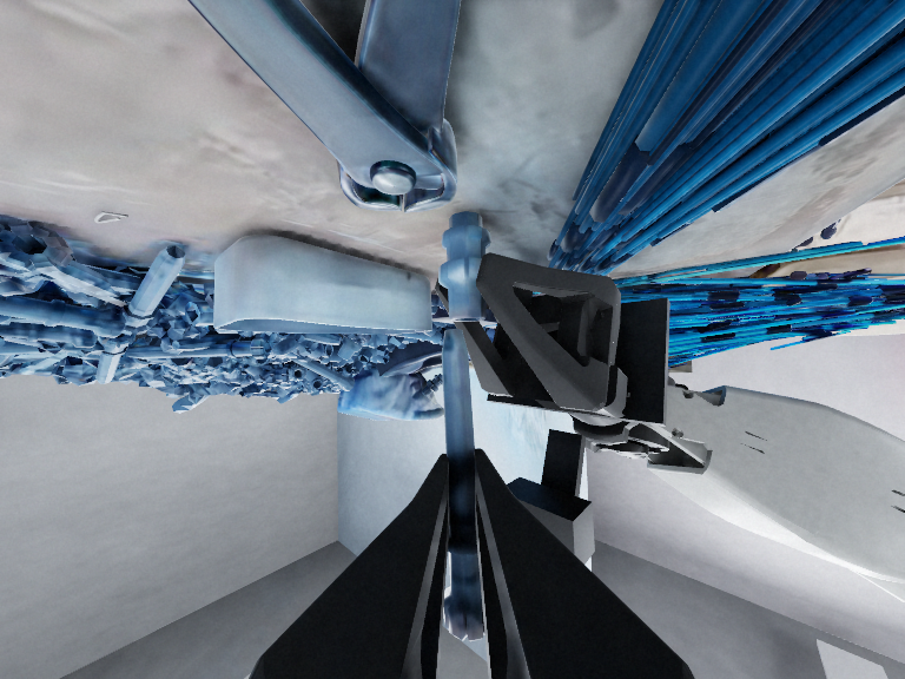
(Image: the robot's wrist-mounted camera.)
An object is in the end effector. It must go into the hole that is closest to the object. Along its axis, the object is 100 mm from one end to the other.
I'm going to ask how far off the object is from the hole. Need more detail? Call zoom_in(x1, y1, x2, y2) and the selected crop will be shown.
zoom_in(390, 300, 530, 440)
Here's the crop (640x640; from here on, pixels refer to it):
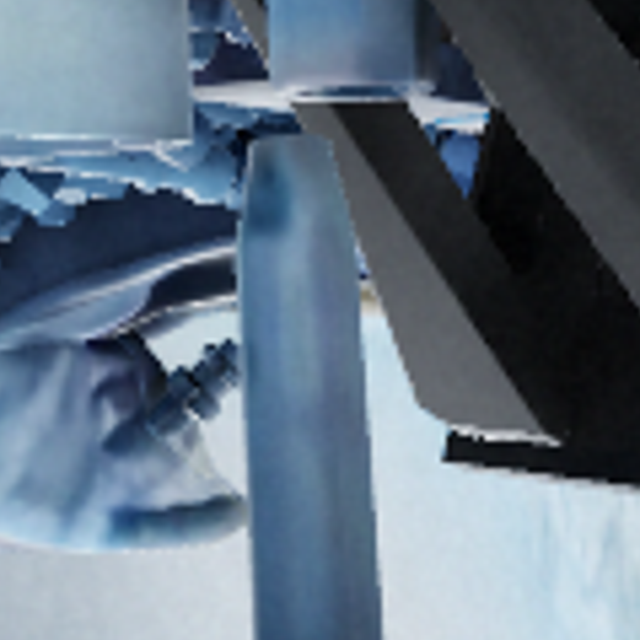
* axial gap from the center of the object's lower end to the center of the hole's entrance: 5 mm
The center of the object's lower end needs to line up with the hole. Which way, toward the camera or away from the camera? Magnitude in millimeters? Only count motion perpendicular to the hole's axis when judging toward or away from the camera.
Can't tell exactly from this view: probably between 8 mm toward and 10 mm away. A closer look or another angle would help.
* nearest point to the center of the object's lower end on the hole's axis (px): (356, 144)
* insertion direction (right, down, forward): [-0.03, -1.00, 0.04]
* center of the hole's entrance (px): (354, 92)
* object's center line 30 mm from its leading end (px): (310, 500)
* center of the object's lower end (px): (289, 142)
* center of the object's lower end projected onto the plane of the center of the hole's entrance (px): (287, 87)
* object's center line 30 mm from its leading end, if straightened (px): (299, 495)
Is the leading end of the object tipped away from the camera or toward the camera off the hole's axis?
away
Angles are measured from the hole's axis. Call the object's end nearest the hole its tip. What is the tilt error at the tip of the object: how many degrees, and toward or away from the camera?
6° away from the camera
